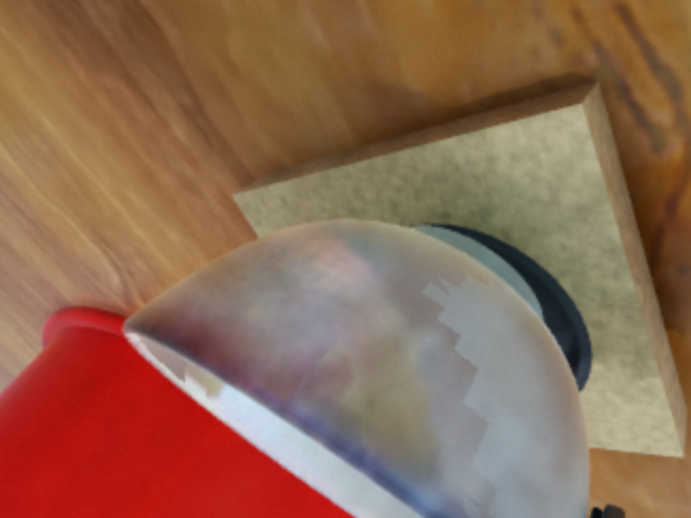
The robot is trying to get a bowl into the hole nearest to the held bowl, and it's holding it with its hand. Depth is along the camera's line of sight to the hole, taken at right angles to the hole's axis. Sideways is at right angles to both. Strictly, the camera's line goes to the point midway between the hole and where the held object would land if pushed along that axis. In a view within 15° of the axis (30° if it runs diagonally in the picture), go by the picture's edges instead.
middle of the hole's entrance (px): (469, 330)
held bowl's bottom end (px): (465, 290)
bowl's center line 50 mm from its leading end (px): (366, 435)
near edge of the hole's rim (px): (516, 259)
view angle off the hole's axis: 51°
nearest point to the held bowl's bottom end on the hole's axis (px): (459, 347)
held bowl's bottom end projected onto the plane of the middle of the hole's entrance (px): (476, 273)
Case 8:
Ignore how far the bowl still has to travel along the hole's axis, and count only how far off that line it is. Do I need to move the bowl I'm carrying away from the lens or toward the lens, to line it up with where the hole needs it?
I need to move it away from the lens.
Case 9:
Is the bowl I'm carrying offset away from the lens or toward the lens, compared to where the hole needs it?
It's offset toward the lens.
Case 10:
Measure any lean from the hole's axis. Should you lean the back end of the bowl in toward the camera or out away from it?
toward
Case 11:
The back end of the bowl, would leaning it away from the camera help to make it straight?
No
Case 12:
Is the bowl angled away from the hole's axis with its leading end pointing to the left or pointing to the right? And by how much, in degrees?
right, 1°
